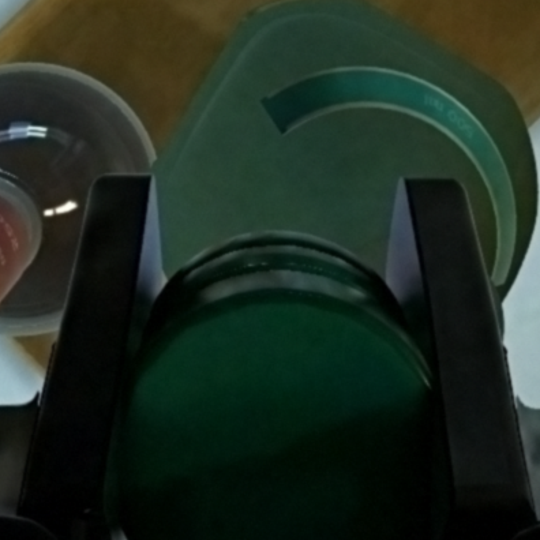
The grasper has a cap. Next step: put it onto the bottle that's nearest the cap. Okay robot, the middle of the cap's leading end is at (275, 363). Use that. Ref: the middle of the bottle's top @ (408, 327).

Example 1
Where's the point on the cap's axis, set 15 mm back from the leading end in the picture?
(277, 422)

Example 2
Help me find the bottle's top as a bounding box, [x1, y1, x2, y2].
[311, 232, 504, 422]

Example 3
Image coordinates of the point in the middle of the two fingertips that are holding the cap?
(278, 226)

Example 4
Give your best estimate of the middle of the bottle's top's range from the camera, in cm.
12.9 cm

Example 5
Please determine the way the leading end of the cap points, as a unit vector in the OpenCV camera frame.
[0.00, -0.03, 1.00]

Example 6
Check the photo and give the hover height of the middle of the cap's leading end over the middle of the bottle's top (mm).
15.7

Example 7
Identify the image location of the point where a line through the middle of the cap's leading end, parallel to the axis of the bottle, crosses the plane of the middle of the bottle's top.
(271, 315)

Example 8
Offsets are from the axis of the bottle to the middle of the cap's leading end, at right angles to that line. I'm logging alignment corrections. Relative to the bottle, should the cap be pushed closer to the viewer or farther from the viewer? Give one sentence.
It should be pushed farther from the viewer.

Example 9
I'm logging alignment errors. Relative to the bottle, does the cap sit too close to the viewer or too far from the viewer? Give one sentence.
It sits too close to the viewer.

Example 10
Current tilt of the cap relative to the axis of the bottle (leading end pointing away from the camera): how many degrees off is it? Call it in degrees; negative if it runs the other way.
0

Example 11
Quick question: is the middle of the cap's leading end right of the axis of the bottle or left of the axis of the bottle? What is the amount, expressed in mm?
16.7 mm left

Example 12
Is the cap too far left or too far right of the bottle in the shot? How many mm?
Left, 16.7 mm
